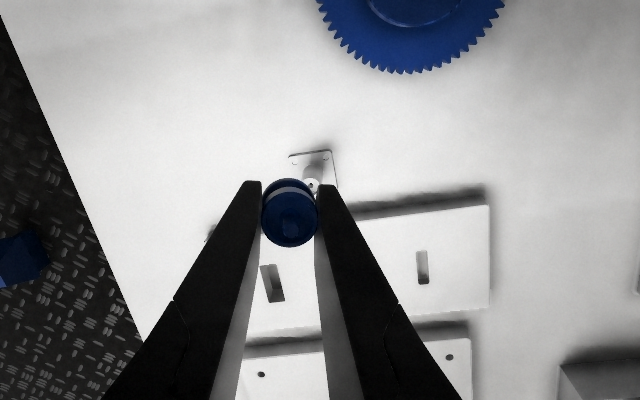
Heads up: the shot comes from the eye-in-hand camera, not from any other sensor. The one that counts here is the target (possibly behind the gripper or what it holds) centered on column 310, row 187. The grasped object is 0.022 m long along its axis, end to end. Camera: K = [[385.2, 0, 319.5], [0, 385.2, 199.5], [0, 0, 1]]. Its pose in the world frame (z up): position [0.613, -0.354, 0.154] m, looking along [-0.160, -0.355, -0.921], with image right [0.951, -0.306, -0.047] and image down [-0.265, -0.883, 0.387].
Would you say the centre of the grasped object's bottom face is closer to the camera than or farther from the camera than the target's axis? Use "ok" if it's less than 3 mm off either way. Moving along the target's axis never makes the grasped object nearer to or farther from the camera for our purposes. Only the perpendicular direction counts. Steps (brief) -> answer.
Leading end at (287, 204), target at (310, 187)
Gap along the axis ≈ 36.1 mm
Pushed straight on, it lands at (300, 163)
Its miss has a component of 20.9 px closer to the camera
Scale that way ≈ 2.62 px/mm
Offset = 20.9 / 2.62 = 8.0 mm
Final answer: closer
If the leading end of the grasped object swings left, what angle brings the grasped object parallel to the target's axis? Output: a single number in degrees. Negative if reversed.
-7
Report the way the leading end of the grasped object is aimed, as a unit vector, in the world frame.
[-0.20, -0.10, -0.97]
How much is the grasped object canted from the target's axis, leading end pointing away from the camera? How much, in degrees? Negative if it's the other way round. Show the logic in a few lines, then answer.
If it were straight, the grasped object would be seen about 25° from end-on
It's seen about 15° from end-on
Its back end leans 25 - 15 = 10° closer to the camera, so its leading end points farther from the camera
Final answer: 10
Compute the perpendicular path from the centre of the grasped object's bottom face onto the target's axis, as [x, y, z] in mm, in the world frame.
[0.4, -9.6, 0.0]
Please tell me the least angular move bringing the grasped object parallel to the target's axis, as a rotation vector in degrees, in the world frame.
[6, -12, 0]
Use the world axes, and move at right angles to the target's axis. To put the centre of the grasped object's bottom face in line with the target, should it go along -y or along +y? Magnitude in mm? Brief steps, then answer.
Move right ≈ 5.5 mm, along [0.85, -0.53, 0.00]
Move farther from the camera ≈ 8.0 mm, along [-0.53, -0.85, 0.00]
y: 5.5 × -0.53 + 8.0 × -0.85 = -9.7 mm
Final answer: 9.7 mm -y
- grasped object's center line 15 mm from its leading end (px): (290, 220)
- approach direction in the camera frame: [0.05, -0.39, 0.92]
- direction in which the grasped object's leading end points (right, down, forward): [-0.11, -0.24, 0.96]
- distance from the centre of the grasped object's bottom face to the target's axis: 9.7 mm
